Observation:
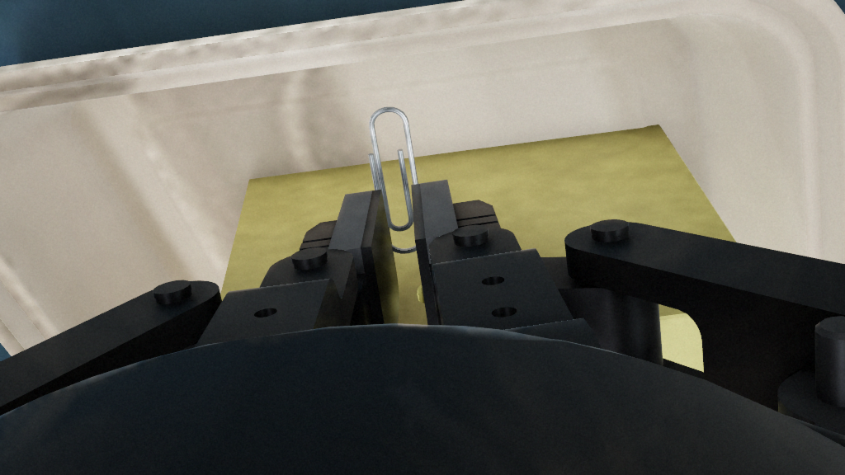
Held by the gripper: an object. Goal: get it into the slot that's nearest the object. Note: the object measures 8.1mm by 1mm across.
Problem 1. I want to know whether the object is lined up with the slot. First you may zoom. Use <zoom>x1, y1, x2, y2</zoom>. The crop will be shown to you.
<zoom>260, 20, 590, 350</zoom>
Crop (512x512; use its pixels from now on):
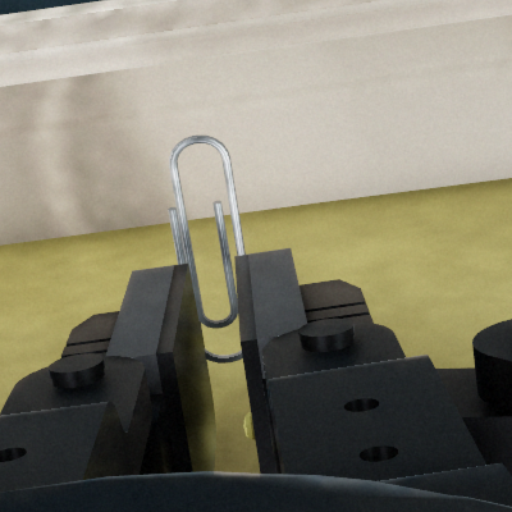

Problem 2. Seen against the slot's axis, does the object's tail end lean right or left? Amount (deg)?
left, 0.4°

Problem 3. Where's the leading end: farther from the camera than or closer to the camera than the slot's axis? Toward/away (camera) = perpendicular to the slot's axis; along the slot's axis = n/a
closer

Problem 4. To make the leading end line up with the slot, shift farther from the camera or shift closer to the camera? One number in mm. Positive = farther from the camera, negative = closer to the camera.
+2.7

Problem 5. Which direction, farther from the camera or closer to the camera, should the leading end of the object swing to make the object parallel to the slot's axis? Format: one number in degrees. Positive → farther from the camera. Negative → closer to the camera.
-0.7

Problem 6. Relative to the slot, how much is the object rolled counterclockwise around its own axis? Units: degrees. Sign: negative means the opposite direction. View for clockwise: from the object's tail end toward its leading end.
+0.1
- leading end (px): [229, 362]
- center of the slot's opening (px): [296, 419]
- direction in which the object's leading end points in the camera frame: [0.13, 0.85, 0.52]
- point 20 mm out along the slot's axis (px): [277, 282]
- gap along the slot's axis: 11.5 mm
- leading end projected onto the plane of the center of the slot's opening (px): [241, 439]
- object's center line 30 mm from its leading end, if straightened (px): [193, 134]
